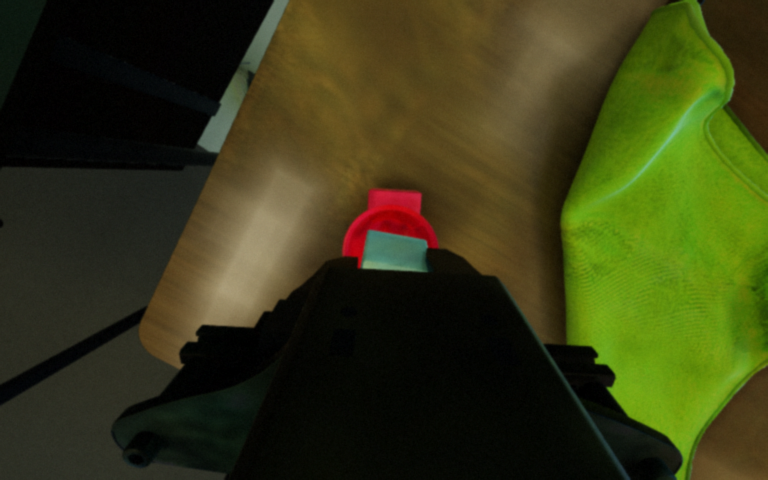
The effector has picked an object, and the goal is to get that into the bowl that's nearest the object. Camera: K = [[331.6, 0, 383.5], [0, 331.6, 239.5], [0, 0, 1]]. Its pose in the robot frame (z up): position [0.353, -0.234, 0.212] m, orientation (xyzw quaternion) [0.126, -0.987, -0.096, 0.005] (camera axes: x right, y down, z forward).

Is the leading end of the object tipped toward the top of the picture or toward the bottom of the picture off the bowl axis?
up
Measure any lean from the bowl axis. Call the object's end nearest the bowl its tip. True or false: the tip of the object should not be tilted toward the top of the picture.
True
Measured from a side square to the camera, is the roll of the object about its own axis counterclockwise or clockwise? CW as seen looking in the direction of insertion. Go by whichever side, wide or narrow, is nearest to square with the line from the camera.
clockwise
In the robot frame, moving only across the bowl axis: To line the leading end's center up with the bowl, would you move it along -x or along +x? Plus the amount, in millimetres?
-x, 1.0 mm
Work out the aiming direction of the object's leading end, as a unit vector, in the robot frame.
[0.07, -0.28, -0.96]
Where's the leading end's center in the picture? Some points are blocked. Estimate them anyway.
[391, 259]
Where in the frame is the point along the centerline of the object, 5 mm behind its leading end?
[391, 266]
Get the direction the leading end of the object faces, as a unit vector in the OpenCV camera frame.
[0.02, -0.46, 0.89]
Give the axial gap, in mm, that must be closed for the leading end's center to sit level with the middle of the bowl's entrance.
Can't tell exactly from nearly end-on: probably 19 to 36 mm. A look from the side would help.
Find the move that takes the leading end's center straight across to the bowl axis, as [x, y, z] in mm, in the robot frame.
[-1.0, 4.2, 0.0]
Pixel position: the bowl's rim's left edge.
[347, 252]
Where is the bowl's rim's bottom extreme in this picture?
[390, 294]
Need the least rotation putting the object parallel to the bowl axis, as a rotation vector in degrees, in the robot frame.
[16, 4, 0]
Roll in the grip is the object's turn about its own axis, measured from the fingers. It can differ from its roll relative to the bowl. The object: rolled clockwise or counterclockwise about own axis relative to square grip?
clockwise
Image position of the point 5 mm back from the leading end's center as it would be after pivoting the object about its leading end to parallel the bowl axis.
[391, 262]
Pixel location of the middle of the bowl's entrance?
[390, 253]
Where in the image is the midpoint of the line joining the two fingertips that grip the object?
[390, 281]
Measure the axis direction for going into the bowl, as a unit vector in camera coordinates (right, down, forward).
[0.01, -0.19, 0.98]
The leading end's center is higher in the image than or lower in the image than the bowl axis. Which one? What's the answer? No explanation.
higher
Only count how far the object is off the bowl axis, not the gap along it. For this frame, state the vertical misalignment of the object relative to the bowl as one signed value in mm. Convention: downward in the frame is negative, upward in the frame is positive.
+4.3 mm
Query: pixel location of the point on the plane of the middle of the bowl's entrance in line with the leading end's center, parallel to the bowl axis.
[390, 244]
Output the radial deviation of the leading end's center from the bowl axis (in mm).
4.3 mm
